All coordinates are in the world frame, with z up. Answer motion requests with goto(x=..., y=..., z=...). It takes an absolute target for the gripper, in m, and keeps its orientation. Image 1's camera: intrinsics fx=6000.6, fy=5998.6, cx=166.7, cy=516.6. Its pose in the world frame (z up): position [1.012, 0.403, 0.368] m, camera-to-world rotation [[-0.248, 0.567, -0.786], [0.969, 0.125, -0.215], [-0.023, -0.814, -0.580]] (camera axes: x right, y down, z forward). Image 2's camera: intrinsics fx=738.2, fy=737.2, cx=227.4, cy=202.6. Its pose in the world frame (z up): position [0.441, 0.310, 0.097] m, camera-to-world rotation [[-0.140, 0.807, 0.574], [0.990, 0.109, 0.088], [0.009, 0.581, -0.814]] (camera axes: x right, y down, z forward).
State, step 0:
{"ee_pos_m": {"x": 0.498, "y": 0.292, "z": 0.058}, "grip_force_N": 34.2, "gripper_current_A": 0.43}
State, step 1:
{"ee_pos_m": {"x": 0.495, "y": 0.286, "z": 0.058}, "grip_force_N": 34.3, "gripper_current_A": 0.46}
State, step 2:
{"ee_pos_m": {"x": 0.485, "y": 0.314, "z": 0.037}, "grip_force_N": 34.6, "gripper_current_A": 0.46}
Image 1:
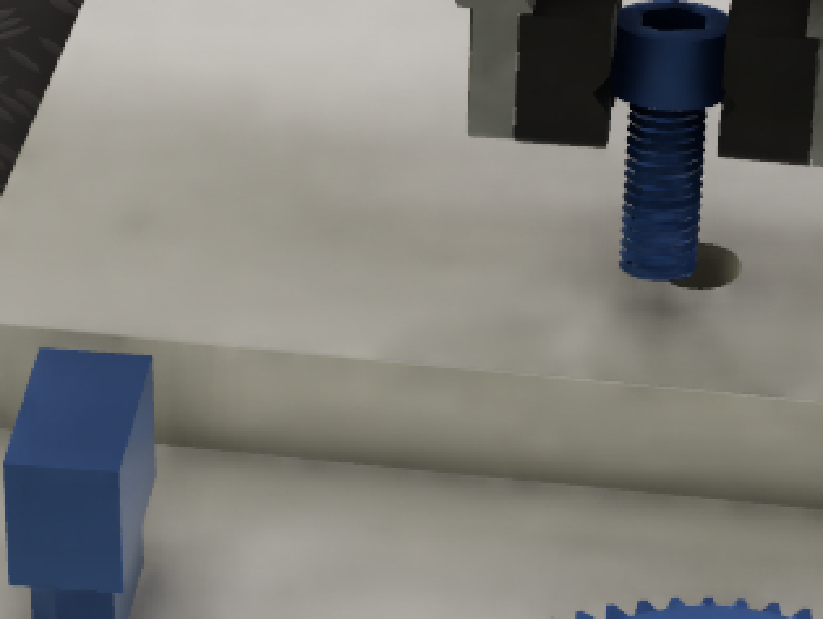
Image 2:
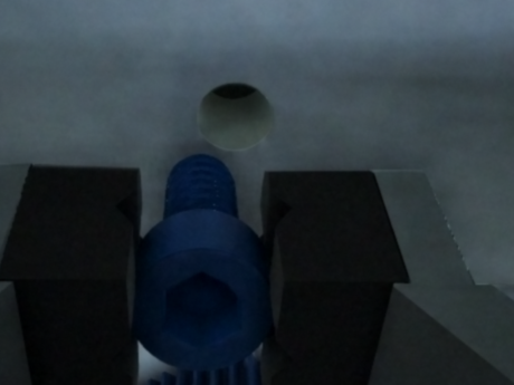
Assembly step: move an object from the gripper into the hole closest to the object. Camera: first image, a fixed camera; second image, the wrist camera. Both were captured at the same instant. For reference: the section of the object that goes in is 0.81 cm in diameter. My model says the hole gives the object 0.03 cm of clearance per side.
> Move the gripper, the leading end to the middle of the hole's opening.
goto(x=0.477, y=0.317, z=0.033)
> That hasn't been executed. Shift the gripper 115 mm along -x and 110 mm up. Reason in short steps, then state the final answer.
Now at {"x": 0.485, "y": 0.314, "z": 0.037}
Move by {"x": -0.115, "y": 0.000, "z": 0.110}
x: 0.485 - 0.115 = 0.370
y: 0.314 + 0.000 = 0.314
z: 0.037 + 0.110 = 0.147
Answer: goto(x=0.370, y=0.314, z=0.147)
